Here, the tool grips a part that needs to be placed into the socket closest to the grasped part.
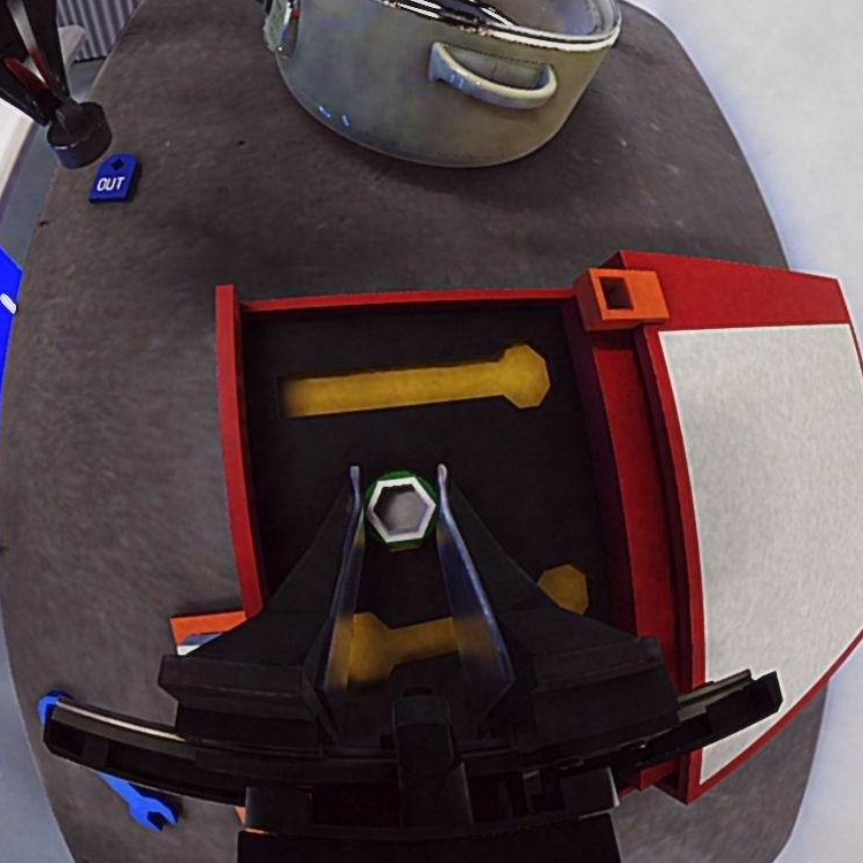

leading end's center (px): x=397, y=501
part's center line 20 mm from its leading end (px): x=399, y=508
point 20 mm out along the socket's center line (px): x=413, y=518
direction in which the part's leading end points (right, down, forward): [-0.08, 0.17, 0.98]
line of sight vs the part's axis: 6°
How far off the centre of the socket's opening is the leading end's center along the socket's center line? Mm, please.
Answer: Can't tell exactly from nearly end-on: roughly 0 to 8 mm. A look from the side would settle it.
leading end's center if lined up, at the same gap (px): x=403, y=516
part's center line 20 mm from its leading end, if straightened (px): x=411, y=501
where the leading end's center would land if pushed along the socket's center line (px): x=393, y=500
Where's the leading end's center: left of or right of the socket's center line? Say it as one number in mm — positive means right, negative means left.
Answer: -2.2
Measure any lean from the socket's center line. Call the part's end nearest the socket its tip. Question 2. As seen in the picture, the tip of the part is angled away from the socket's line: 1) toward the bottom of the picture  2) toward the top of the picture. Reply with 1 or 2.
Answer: 2
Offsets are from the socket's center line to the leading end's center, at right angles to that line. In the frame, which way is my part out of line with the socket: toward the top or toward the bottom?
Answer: top
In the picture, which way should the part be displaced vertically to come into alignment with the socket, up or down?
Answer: Down
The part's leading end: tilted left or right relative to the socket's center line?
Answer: right
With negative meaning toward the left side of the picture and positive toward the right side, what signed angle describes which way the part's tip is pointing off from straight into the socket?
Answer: +9°
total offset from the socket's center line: 5.5 mm
